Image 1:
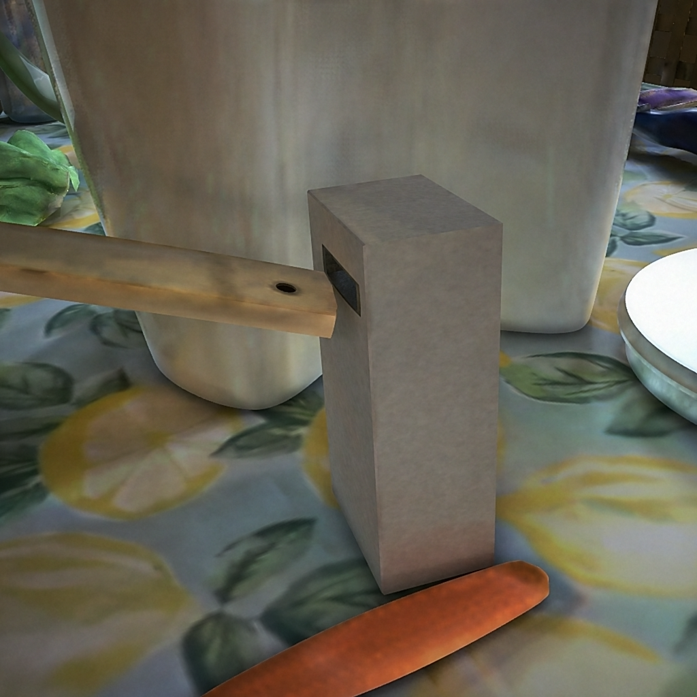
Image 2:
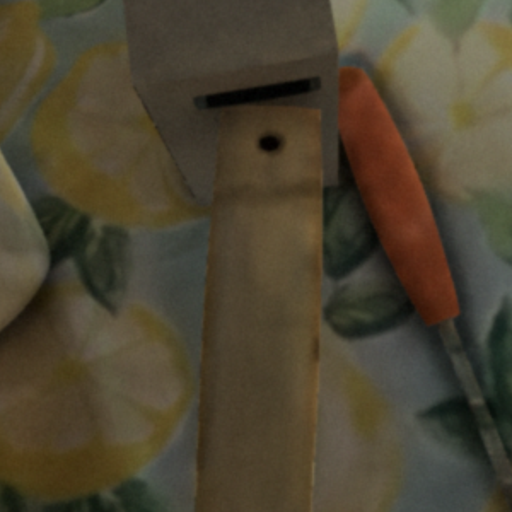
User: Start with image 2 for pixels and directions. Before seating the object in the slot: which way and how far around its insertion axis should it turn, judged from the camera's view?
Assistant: counterclockwise 5°
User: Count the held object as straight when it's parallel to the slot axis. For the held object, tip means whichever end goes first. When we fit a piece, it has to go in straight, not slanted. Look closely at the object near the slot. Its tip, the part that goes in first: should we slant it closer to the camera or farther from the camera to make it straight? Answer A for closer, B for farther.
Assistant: A
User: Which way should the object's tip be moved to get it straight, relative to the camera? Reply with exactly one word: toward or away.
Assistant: toward
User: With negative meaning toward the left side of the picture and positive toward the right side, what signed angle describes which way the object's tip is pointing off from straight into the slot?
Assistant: +8°
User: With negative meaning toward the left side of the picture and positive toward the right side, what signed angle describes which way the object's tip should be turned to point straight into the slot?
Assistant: -8°
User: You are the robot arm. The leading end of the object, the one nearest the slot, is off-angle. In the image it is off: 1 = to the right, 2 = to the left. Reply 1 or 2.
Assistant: 1
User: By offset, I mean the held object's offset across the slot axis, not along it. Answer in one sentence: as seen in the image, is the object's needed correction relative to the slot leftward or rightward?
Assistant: Its needed correction is leftward.
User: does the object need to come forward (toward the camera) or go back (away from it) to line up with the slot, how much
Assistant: forward, 5.5 mm
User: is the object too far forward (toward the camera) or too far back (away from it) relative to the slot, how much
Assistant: too far back, 5.5 mm
